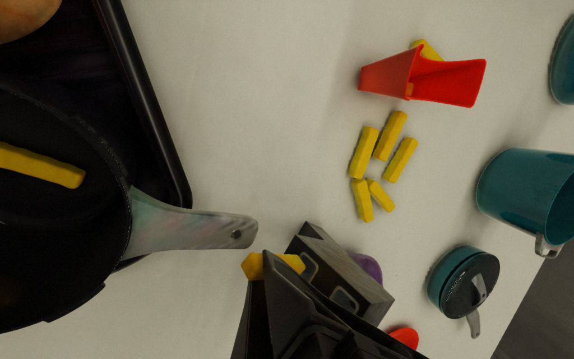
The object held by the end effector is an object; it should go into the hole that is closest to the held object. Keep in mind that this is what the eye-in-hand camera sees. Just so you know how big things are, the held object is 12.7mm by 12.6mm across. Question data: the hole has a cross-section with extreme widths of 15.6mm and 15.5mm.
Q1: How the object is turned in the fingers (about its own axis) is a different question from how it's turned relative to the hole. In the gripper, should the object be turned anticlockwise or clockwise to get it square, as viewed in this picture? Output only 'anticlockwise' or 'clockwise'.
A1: anticlockwise

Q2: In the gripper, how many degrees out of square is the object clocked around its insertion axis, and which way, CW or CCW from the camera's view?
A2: 6° CW

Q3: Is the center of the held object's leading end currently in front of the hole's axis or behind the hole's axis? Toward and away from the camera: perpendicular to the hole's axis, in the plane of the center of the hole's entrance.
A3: behind

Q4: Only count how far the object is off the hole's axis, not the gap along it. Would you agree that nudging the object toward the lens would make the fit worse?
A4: No

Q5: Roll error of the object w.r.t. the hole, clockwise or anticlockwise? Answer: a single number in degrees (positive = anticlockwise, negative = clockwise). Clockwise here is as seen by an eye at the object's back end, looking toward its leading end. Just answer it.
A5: -11

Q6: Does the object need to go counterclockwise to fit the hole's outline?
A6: Yes

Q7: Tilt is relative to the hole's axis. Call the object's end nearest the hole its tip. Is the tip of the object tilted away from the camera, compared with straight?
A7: Yes

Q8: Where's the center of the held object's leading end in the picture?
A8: [298, 266]

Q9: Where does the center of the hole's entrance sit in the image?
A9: [304, 268]

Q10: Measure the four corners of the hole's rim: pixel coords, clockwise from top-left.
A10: [303, 253], [317, 267], [306, 285], [292, 270]

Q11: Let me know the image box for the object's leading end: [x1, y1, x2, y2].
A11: [289, 255, 307, 277]

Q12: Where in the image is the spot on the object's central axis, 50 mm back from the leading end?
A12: [251, 266]

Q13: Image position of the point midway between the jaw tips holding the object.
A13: [266, 262]

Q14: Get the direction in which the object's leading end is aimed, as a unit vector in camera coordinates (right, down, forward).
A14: [0.57, 0.25, 0.78]

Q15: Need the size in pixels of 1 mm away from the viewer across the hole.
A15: 1.1

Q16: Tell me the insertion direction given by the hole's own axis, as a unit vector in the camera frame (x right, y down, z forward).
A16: [0.63, 0.28, 0.73]
